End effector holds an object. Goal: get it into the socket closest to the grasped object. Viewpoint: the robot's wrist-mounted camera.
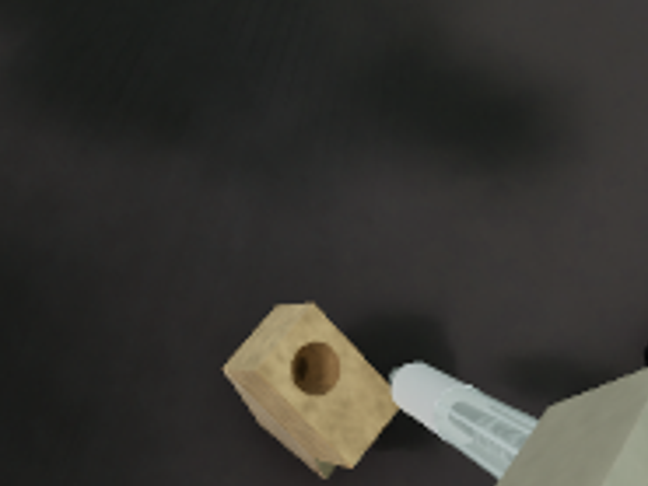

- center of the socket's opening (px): [316, 368]
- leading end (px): [397, 377]
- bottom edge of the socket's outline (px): [314, 396]
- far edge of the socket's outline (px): [340, 370]
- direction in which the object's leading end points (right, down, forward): [-0.14, -0.23, 0.96]
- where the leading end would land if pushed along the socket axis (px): [380, 375]
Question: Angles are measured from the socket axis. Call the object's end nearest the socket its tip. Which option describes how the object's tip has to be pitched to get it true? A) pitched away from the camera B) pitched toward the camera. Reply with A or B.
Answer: B
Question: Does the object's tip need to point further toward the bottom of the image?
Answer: Yes
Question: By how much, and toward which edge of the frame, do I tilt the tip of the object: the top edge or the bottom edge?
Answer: 7° toward the bottom edge
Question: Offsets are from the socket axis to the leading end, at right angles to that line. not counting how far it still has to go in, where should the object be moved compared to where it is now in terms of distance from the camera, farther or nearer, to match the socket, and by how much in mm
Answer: nearer, 19 mm
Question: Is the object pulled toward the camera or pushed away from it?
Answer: pushed
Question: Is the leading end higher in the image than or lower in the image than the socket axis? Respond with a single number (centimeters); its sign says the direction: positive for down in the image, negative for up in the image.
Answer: 0.1
